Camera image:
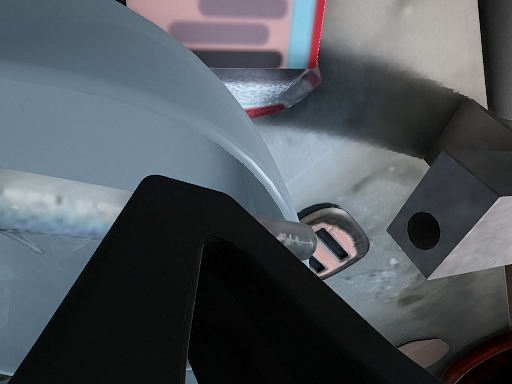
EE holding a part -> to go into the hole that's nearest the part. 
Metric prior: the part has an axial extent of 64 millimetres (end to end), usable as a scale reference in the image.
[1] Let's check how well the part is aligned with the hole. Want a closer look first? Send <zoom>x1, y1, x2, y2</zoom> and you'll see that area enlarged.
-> <zoom>222, 60, 512, 350</zoom>
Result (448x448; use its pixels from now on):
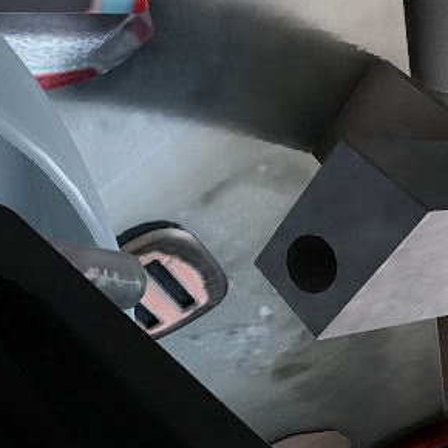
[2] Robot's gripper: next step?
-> Tilt the part's back end 10° toward the bottom of the picture and 11° further from the camera, pivoting on its leading end. Then slide it straight in.
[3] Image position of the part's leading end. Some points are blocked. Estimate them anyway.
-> (132, 282)
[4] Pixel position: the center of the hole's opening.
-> (310, 263)
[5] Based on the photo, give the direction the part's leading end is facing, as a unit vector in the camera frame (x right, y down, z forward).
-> [0.78, 0.18, 0.59]
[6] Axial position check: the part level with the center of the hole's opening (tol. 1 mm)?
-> no
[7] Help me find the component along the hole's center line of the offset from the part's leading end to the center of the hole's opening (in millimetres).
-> 34.4 mm
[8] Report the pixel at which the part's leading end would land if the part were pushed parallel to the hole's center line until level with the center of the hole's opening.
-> (310, 264)
